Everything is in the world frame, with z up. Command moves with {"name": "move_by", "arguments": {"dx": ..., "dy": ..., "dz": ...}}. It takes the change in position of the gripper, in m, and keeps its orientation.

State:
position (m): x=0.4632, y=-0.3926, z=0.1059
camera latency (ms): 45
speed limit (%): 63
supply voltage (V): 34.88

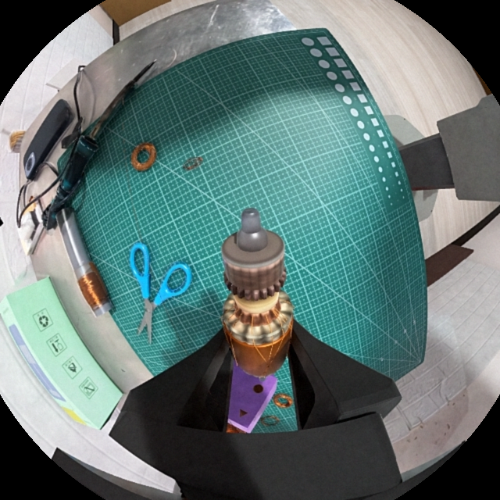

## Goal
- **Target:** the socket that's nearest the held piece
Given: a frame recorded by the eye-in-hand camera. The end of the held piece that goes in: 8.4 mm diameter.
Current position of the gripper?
x=0.4632, y=-0.3926, z=0.1059
